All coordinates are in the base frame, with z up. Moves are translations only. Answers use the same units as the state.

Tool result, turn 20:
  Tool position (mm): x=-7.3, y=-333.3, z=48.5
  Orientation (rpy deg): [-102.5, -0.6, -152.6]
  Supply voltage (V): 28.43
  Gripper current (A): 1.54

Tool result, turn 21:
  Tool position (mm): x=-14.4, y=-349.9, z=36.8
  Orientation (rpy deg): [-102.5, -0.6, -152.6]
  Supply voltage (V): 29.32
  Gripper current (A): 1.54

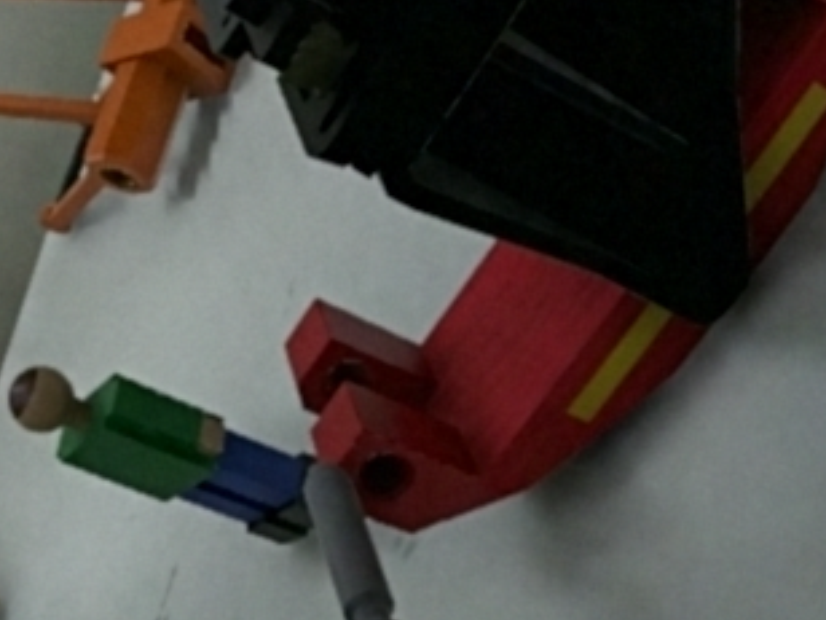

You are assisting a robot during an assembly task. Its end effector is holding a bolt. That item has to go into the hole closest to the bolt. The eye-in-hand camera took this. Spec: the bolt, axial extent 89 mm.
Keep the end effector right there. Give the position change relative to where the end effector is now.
x=0.0, y=0.0, z=0.0

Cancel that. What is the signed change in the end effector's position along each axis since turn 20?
x=-7.1, y=-16.6, z=-11.7

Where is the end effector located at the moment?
x=-14.4, y=-349.9, z=36.8
